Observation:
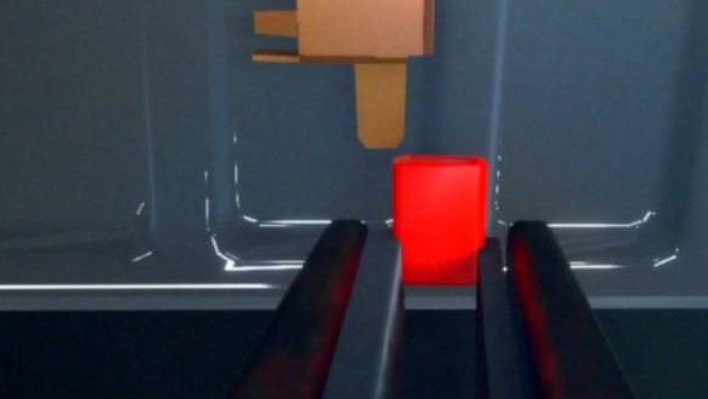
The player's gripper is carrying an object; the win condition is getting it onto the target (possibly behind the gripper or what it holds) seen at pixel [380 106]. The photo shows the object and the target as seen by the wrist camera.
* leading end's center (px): [439, 212]
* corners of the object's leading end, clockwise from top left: [394, 151], [485, 153], [481, 271], [394, 269]
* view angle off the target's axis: 13°
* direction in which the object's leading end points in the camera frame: [0.00, -0.30, 0.95]

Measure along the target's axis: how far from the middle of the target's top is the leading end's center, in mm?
Hard to tell when looking along the axis: roughly 0 to 9 mm. A look from the side would settle it.
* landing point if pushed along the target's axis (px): [434, 198]
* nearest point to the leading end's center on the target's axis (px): [383, 116]

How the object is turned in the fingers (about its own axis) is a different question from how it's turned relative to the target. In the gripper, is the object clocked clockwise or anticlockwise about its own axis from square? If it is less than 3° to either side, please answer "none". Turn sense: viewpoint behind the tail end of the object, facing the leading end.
none

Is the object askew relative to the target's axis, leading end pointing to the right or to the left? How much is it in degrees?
right, 7°

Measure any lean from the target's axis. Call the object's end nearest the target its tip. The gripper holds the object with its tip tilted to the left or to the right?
The tip is tilted to the right.

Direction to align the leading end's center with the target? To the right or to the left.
left

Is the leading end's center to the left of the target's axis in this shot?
no

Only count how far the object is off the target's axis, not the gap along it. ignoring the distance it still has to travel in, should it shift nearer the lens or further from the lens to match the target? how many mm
nearer the lens, 10 mm

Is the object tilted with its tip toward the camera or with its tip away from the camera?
It's tilted 5° with its tip away from the camera.

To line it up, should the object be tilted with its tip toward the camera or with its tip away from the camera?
Tilt it 5° with its tip toward the camera.
